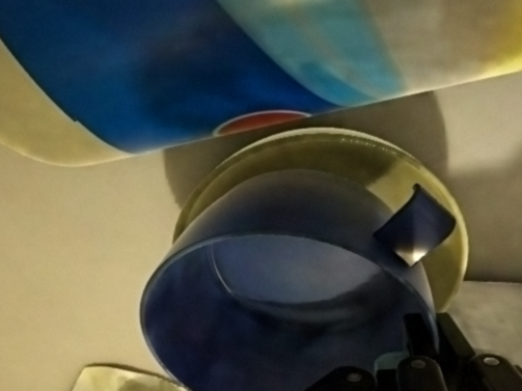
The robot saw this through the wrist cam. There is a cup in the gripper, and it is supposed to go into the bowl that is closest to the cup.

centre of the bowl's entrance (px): [324, 275]
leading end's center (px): [309, 261]
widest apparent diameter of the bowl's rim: 284 px
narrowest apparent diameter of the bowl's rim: 221 px
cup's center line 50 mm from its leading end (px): [291, 345]
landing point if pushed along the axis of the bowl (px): [309, 248]
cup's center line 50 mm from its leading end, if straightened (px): [309, 345]
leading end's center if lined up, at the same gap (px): [324, 289]
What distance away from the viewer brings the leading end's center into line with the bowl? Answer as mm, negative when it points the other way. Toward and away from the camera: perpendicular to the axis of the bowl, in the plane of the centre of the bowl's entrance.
16.8
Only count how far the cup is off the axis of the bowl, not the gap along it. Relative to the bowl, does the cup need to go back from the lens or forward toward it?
Back from the lens, 16.8 mm.
